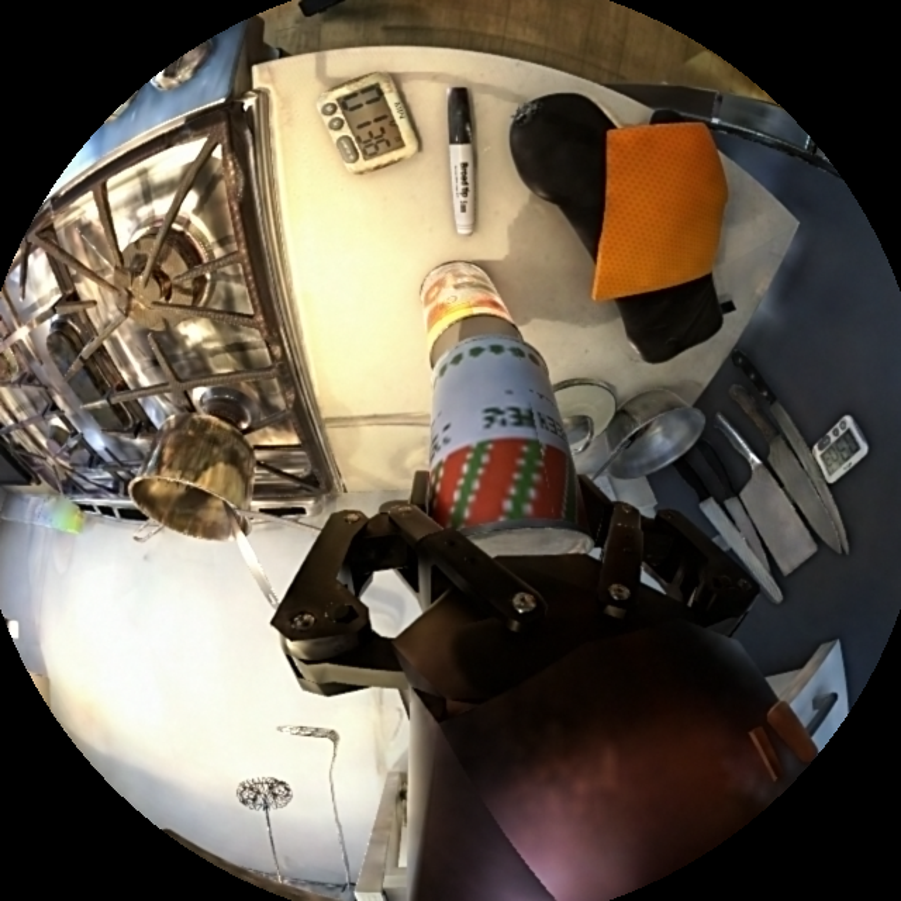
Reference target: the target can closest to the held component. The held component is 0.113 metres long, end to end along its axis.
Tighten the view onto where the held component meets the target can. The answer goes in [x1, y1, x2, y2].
[290, 150, 710, 570]
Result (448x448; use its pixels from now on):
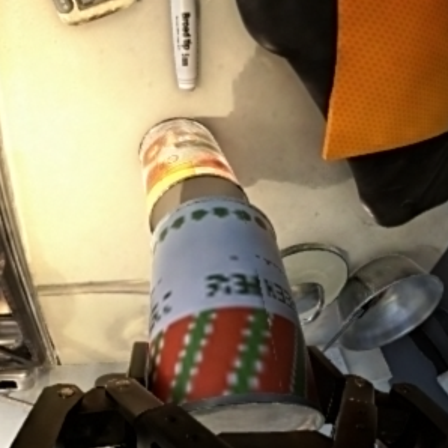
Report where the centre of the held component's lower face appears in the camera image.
(214, 248)
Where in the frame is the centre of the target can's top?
(200, 219)
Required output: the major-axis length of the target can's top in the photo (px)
104 px
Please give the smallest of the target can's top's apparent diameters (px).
79 px
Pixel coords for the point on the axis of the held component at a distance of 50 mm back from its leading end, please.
(222, 314)
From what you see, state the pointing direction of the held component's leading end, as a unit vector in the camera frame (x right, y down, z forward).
[0.00, -0.80, 0.60]
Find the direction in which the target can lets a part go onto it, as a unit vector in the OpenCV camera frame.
[-0.14, -0.80, 0.58]
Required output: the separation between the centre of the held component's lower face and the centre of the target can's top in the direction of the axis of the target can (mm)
49 mm
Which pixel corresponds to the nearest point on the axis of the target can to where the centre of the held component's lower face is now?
(216, 266)
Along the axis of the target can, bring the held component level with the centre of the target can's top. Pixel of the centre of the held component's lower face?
(198, 201)
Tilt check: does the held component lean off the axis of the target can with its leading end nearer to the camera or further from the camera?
Further
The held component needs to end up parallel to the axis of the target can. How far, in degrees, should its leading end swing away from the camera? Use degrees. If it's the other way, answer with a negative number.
-3
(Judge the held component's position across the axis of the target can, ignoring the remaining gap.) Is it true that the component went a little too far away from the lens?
No
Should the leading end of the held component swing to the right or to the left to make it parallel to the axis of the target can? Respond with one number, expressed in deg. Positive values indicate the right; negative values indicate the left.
-7
